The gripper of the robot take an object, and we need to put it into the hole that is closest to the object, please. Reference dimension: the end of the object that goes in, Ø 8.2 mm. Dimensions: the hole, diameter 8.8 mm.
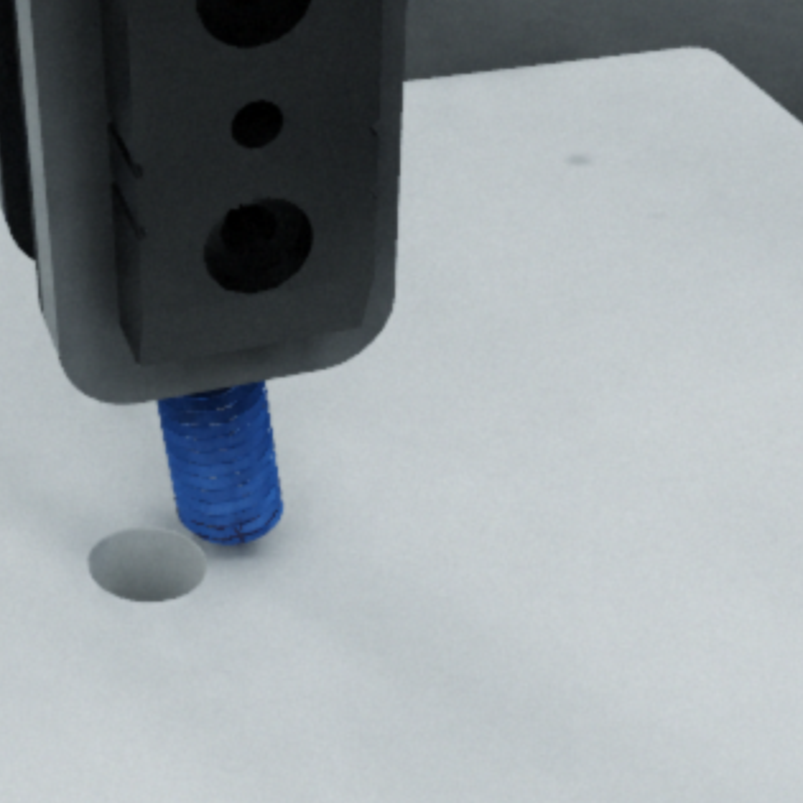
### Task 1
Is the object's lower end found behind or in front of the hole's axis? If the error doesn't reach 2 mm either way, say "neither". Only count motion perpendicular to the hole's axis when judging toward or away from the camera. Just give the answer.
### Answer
Behind
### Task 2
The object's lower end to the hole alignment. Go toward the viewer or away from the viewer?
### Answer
Toward
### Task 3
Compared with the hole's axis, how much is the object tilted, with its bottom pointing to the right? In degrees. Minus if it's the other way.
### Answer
9
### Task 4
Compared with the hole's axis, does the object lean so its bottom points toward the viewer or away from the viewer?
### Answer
Away
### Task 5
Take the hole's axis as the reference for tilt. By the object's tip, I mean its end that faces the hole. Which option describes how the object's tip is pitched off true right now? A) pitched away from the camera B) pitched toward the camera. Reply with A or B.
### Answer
A
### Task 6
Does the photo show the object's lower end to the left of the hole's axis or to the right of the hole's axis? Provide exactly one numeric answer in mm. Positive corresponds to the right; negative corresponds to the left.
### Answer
6
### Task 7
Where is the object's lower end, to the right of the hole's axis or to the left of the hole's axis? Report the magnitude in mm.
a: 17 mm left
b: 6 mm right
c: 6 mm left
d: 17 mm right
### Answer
b
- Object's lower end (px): (230, 511)
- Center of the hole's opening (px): (147, 562)
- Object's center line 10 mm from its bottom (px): (213, 415)
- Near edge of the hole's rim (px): (144, 600)
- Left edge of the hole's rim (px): (88, 559)
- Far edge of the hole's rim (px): (149, 526)
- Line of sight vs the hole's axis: 50°
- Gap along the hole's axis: 2 mm
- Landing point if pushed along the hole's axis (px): (229, 528)
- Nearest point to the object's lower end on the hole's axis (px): (147, 545)
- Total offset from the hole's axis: 8 mm
